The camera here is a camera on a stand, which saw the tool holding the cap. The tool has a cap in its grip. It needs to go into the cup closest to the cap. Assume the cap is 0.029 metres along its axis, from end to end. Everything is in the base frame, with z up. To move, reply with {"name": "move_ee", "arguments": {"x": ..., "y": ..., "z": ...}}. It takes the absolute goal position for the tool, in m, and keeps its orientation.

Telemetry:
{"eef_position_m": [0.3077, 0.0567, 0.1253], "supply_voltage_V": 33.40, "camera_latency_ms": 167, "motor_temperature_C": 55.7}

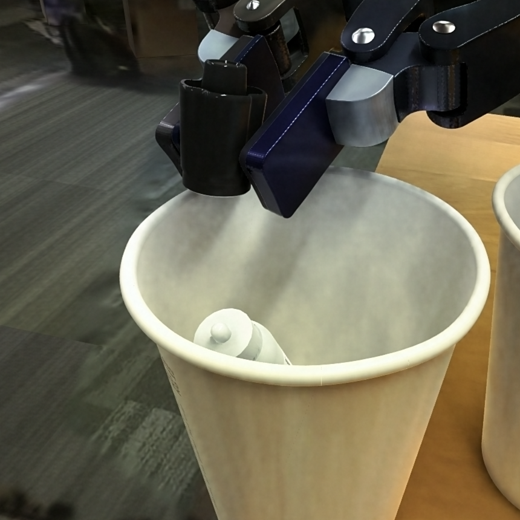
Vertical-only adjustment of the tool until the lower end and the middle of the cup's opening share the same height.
{"name": "move_ee", "arguments": {"x": 0.3077, "y": 0.0567, "z": 0.1120}}
